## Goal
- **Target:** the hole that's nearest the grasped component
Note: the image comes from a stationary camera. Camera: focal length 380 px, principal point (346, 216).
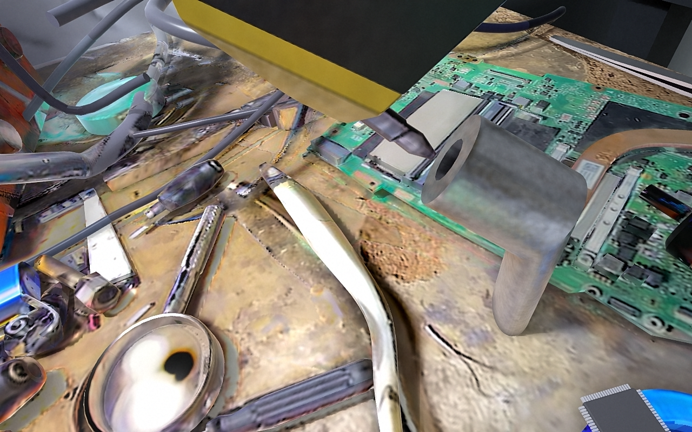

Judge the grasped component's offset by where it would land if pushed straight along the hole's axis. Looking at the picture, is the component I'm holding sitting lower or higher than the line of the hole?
lower
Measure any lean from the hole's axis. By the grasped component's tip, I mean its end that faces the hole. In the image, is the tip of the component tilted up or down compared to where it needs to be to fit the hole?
down
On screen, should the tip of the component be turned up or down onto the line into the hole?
up
